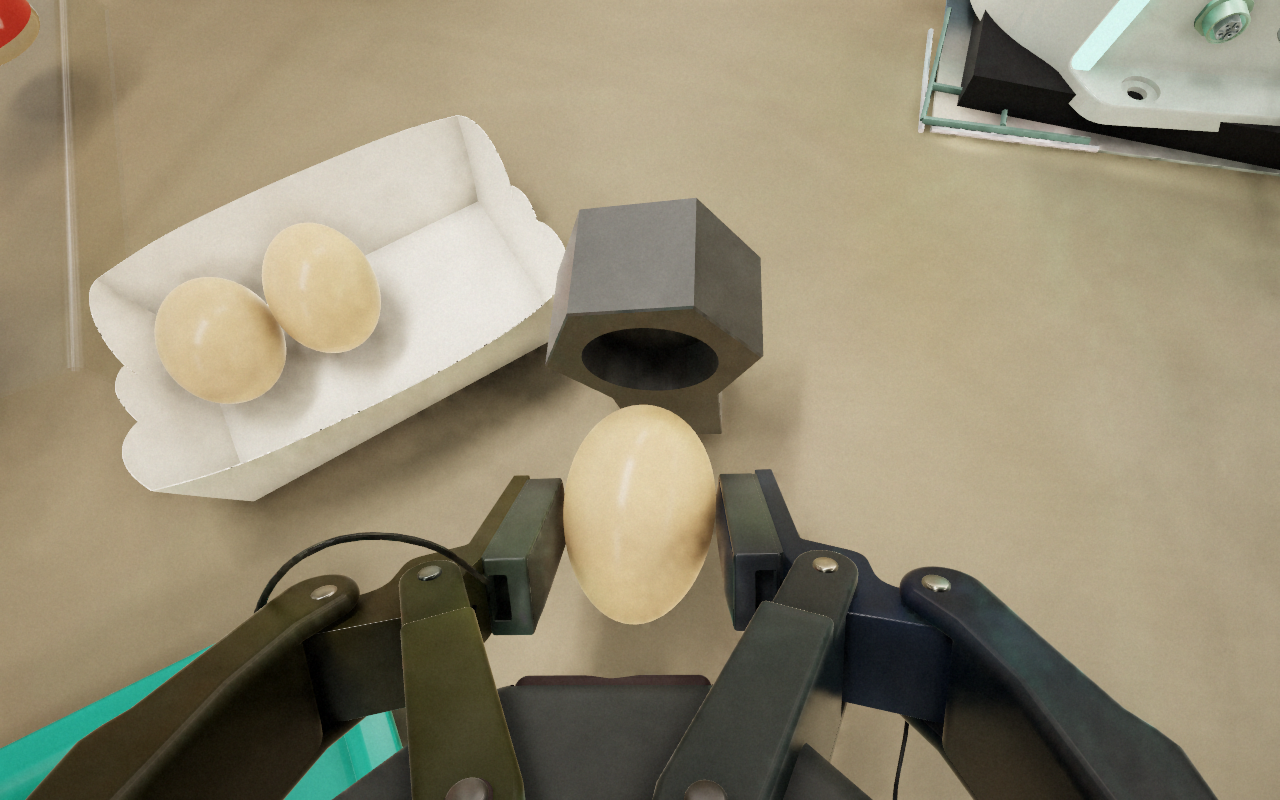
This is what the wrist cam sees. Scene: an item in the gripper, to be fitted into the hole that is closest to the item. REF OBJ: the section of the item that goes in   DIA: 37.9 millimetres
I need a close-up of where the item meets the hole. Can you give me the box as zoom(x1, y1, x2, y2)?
zoom(490, 240, 890, 640)
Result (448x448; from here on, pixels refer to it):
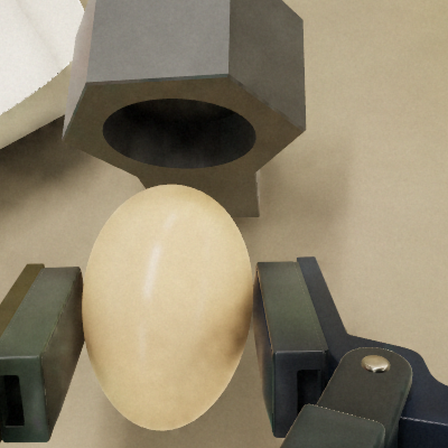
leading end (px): [176, 186]
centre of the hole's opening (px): [179, 137]
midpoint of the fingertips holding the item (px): [170, 289]
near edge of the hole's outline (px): [181, 98]
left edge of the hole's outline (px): [102, 133]
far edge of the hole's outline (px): [177, 168]
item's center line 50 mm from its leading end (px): [160, 386]
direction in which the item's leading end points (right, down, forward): [0.08, -0.96, 0.26]
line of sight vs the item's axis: 75 degrees
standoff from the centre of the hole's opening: 14 mm
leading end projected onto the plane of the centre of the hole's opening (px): [179, 138]
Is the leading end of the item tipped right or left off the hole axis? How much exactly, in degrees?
right, 1 degree
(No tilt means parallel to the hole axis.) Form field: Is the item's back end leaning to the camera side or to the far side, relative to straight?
The back end leans 8° to the far side.
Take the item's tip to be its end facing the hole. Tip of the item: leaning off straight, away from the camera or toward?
Toward
